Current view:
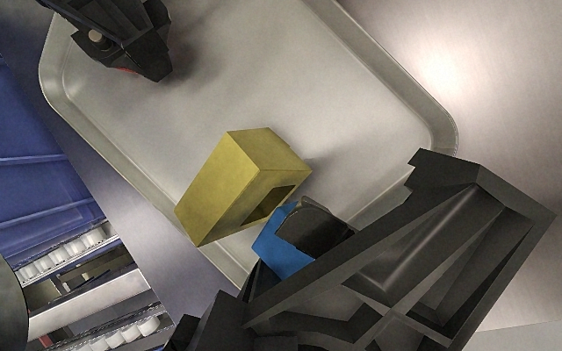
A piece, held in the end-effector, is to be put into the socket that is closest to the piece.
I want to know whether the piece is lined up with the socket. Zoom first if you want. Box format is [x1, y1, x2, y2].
[190, 130, 340, 280]
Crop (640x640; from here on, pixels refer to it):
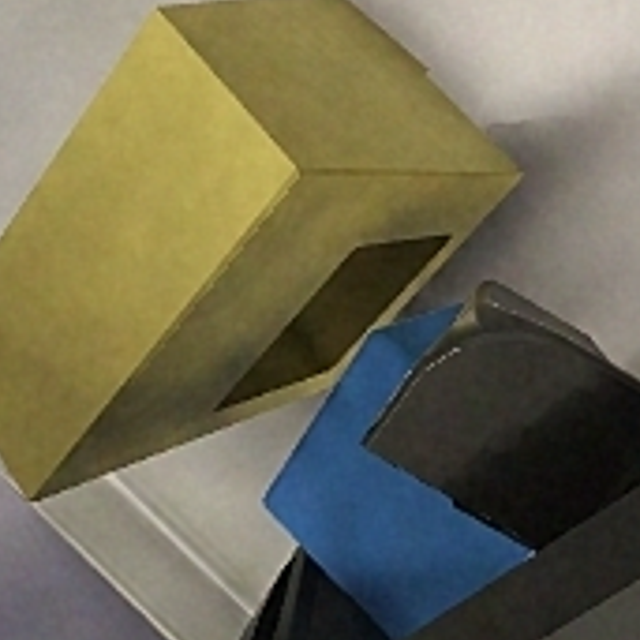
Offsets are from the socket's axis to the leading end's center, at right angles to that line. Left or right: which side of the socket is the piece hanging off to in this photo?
left
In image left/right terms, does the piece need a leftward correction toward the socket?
No
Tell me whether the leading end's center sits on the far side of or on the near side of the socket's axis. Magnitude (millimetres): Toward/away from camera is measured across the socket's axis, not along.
Unclear from this view: somewhere between 10.0 mm to the near side and 1.0 mm to the far side. A closer look or another angle would help.
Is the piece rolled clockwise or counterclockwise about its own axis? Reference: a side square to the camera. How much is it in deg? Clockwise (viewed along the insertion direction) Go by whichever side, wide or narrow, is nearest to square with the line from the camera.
counterclockwise, 29 deg
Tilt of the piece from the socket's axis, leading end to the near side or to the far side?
far side
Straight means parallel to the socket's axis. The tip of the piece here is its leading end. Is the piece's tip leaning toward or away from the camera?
It's leaning away from the camera.
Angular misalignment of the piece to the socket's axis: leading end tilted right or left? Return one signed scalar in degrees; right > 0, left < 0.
-8
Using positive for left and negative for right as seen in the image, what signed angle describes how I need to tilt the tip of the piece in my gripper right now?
-8°
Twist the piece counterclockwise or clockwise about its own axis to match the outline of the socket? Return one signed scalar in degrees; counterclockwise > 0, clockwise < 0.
0
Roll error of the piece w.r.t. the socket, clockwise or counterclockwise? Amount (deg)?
0 deg
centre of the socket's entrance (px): (341, 317)
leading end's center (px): (366, 394)
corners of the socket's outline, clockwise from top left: (355, 246), (456, 233), (331, 370), (210, 413)
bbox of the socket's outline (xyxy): [210, 233, 456, 413]
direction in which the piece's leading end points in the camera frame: [-0.72, -0.58, 0.37]
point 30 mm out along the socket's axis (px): (446, 443)
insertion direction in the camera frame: [-0.64, -0.70, 0.32]
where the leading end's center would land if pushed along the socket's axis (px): (312, 327)
